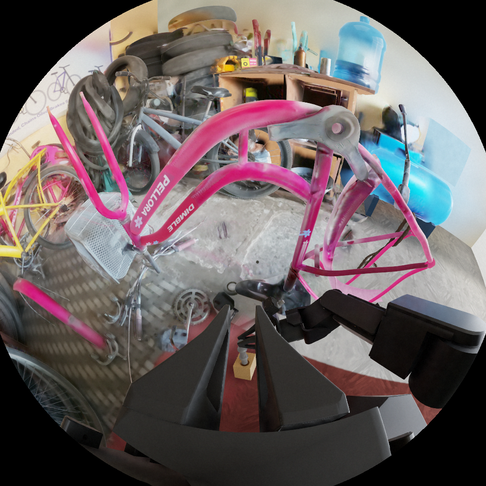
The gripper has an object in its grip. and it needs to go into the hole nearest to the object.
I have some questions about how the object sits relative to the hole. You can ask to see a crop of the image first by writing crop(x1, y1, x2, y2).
crop(180, 310, 280, 410)
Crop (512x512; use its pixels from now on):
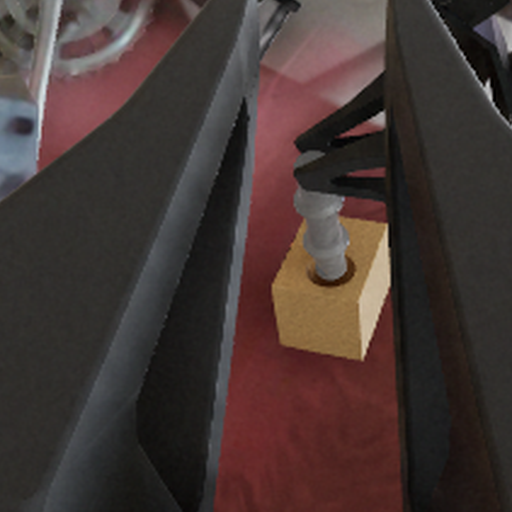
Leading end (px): (331, 268)
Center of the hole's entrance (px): (330, 269)
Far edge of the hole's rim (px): (329, 252)
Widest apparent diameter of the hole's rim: 50 px
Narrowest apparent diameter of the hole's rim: 35 px
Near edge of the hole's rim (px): (332, 287)
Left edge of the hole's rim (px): (305, 271)
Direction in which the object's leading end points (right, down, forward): [0.09, 0.91, 0.40]
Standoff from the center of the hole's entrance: 5.7 mm
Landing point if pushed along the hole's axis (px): (331, 274)

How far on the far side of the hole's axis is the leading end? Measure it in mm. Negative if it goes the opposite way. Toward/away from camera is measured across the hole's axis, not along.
-4.0

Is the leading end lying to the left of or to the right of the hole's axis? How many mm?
0.4 mm right

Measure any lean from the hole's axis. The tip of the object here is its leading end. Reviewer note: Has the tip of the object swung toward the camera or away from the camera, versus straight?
The tip has swung 13° away from the camera.

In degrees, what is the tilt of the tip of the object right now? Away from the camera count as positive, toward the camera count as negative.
+13°

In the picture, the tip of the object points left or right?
right
